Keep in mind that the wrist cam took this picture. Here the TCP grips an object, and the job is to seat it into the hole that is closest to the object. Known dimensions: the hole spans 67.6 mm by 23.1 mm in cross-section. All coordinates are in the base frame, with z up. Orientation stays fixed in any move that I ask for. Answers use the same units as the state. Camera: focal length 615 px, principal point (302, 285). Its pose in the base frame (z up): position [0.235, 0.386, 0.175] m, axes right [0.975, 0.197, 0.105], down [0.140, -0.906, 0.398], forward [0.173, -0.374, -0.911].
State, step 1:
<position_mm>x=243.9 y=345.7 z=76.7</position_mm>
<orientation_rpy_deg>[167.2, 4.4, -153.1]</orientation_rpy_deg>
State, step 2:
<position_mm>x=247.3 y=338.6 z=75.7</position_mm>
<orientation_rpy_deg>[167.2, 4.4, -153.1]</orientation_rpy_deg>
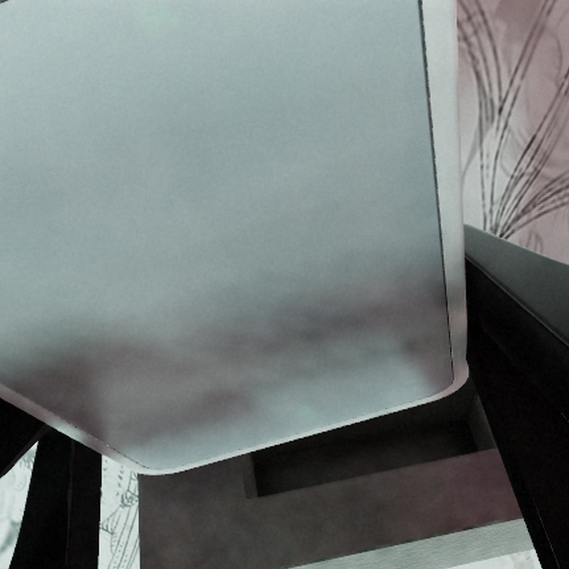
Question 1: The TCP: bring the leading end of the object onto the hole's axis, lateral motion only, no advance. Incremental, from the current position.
x=16.5 y=6.5 z=-1.4

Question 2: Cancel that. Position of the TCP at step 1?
x=243.9 y=345.7 z=76.7
